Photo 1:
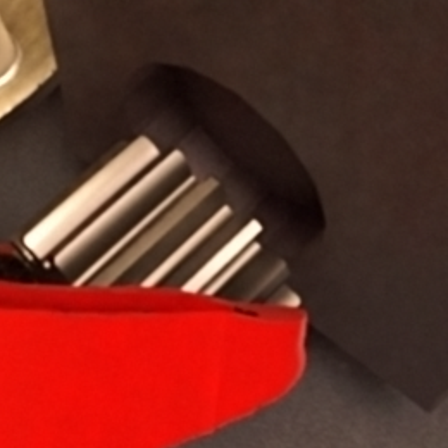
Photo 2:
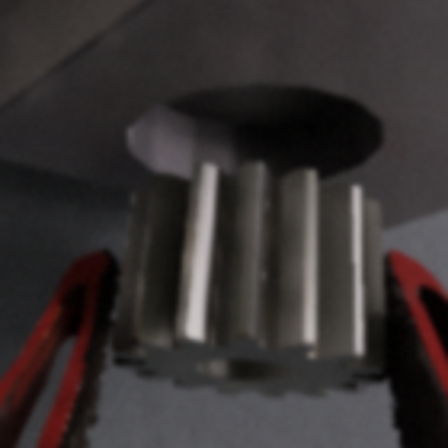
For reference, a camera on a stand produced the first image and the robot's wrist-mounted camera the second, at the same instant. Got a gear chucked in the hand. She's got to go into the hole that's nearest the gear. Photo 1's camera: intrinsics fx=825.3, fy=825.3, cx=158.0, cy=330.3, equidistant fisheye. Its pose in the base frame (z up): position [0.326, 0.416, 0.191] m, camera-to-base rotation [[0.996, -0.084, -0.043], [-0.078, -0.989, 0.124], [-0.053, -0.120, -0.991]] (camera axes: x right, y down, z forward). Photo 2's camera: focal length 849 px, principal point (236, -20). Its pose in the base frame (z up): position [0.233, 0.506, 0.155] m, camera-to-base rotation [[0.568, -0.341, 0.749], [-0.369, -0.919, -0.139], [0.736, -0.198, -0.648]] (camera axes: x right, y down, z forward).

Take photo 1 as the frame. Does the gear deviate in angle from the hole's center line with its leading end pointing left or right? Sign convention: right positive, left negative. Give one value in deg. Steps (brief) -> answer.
Leading end at (206, 234)
10 mm back along its center line: (164, 273)
If it were straight, that would be at (168, 275)
The difference has a component of 3.8 px left
At about 6.07 px/mm, that's 3.8 / 6.07 = 0.6 mm
Its tail end leans asin(0.6 / 10) = 3° that way, so its leading end points right
So: 3

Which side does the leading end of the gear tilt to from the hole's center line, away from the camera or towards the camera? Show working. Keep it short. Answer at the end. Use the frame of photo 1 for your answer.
If it were straight, the gear would be seen about 67° from end-on
It's seen about 71° from end-on
Its tail end leans 71 - 67 = 4° away from the camera, so its leading end points towards the camera
So: towards

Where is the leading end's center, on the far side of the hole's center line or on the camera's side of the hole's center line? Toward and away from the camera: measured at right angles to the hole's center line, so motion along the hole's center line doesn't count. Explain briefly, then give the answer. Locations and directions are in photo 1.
Photo 1: leading end at (206, 234), hole at (219, 165)
Photo 2: leading end at (256, 211), hole at (255, 142)
Let g be the gap along the axis, d the offset away from photo 1's camera, and s the offset to the right in photo 1
s ≈ 6.3 mm
In photo 1 it looks 9.9 mm out along the axis: 0.89 g + 0.45 d - 0.01 s = 9.9
In photo 2 it looks -0.2 mm across the axis (right is positive): -0.87 d + 0.49 s = -0.2
Solving: g = 9.3 mm, d = 3.8 mm
So: far side

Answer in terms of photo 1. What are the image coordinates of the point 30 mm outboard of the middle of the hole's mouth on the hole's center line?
(100, 290)

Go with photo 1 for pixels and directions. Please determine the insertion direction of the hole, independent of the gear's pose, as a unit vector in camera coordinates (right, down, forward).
[0.65, -0.71, 0.26]

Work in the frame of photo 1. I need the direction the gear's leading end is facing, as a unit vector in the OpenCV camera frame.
[0.70, -0.68, 0.21]

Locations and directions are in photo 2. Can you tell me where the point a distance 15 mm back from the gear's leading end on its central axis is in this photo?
(251, 302)

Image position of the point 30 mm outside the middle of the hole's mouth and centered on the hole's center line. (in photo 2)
(261, 330)

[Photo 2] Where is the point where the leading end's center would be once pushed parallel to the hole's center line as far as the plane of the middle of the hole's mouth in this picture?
(255, 159)

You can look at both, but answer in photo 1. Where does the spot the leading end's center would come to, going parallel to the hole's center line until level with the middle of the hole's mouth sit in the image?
(240, 198)

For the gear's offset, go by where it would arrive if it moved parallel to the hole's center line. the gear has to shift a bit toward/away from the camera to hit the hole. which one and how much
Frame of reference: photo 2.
toward, 7.4 mm

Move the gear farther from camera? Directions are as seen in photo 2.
No

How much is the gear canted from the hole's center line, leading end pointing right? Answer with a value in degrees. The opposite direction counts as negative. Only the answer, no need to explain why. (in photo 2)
5
